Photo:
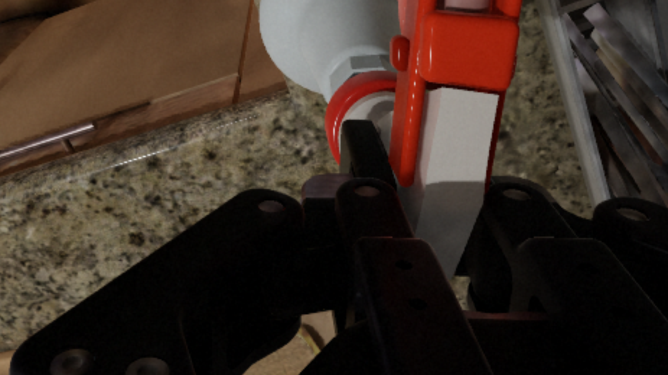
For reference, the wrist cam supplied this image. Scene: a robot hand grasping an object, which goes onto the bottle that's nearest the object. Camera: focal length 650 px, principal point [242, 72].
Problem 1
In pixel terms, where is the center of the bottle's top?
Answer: [368, 100]
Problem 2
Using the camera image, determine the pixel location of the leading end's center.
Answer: [377, 121]
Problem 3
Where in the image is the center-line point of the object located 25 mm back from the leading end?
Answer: [391, 145]
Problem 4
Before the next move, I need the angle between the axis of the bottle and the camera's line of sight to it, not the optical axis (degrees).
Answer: 28
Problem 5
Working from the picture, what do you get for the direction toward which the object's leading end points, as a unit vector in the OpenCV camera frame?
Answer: [0.06, -0.18, 0.98]
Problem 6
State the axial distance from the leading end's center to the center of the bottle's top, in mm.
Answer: 29.6
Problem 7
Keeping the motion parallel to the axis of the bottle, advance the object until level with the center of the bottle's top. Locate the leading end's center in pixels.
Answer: [367, 81]
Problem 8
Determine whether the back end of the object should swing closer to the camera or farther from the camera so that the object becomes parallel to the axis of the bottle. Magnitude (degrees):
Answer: 14 degrees farther
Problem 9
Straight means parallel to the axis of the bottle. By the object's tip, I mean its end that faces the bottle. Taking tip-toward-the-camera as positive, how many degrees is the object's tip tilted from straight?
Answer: -14 degrees
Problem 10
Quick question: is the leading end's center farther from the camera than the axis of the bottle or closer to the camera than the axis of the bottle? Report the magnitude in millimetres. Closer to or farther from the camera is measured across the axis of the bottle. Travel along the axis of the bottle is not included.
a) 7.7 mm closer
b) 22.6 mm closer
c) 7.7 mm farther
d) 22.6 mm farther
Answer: a
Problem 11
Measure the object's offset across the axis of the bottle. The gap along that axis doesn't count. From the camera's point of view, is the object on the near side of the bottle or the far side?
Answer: The near side.
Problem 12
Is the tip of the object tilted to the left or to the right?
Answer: The tip is tilted to the left.
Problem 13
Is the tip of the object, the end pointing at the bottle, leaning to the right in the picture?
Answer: No
